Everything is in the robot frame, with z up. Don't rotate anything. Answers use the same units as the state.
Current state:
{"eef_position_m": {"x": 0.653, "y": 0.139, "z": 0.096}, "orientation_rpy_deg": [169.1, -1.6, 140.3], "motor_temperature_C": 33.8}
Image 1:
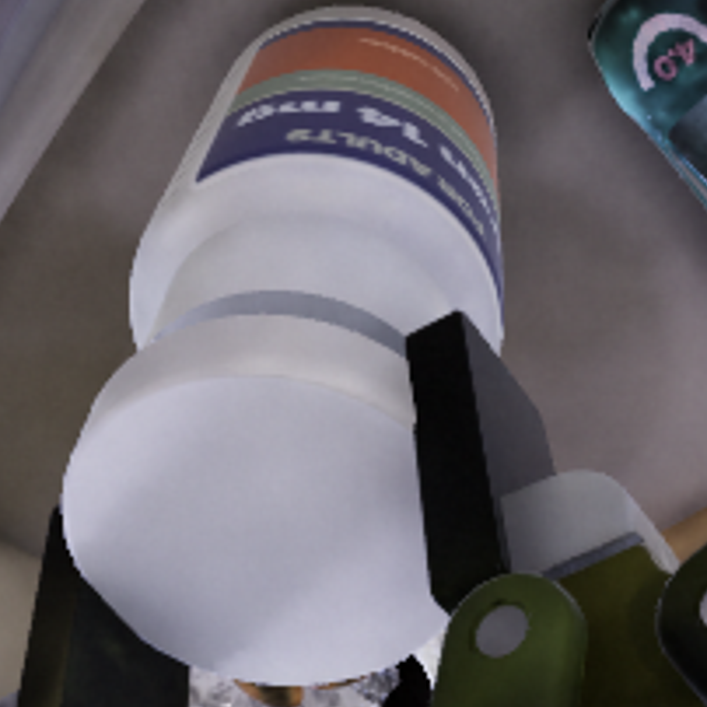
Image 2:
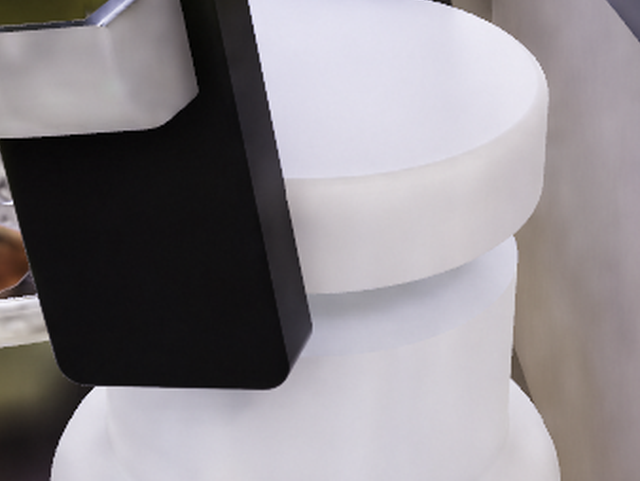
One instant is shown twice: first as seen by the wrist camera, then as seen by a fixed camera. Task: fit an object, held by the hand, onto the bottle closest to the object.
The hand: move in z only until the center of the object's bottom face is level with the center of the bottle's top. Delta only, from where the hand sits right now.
{"x": 0.000, "y": 0.000, "z": -0.007}

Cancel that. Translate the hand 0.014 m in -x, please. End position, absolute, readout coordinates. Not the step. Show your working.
Now at {"x": 0.653, "y": 0.139, "z": 0.096}
Move by {"x": -0.014, "y": 0.000, "z": 0.000}
x: 0.653 - 0.014 = 0.639
y: 0.139 + 0.000 = 0.139
z: 0.096 + 0.000 = 0.096
Answer: {"x": 0.639, "y": 0.139, "z": 0.096}
